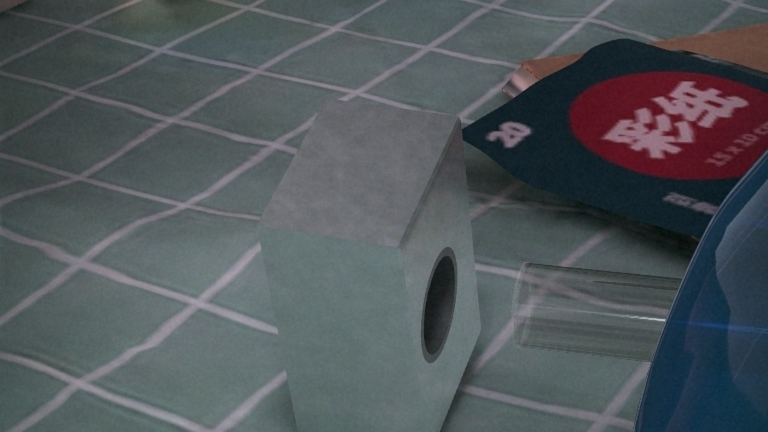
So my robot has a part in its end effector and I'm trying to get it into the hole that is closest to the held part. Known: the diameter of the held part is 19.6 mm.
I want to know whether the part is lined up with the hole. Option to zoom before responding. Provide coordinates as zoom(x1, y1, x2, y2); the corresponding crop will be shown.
zoom(300, 82, 650, 432)
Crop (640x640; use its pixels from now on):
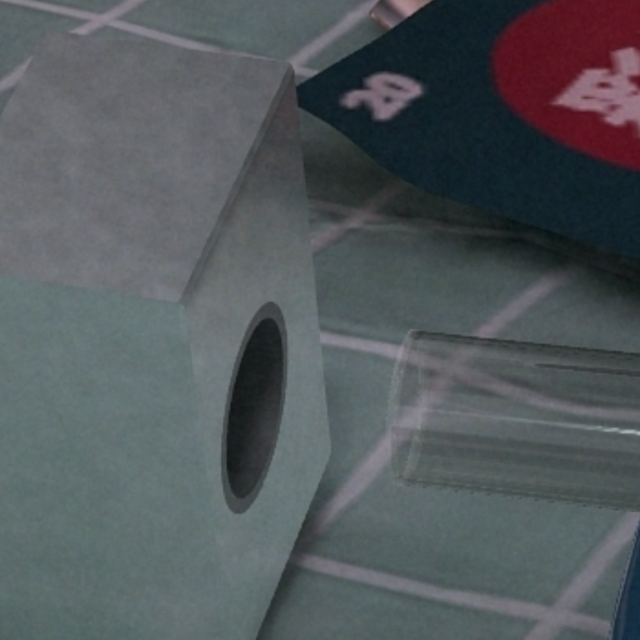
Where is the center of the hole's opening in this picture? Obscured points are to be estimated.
(255, 408)
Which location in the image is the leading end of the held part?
(402, 407)
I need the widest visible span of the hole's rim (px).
183 px
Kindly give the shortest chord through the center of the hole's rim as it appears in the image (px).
49 px
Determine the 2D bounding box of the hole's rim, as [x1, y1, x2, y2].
[226, 317, 283, 498]
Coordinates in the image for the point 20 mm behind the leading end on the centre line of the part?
(563, 424)
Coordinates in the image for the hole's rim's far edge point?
(278, 411)
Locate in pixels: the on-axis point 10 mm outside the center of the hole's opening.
(332, 420)
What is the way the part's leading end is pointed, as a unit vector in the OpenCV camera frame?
[-0.96, -0.09, 0.27]
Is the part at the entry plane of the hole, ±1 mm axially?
No
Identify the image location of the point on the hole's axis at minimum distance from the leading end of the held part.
(398, 432)
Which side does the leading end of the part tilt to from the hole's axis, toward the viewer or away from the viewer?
Toward
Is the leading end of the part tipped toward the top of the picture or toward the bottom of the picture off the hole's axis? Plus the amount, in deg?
Down, 3 degrees
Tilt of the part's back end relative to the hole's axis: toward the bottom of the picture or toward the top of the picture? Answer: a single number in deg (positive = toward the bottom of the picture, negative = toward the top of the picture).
-3
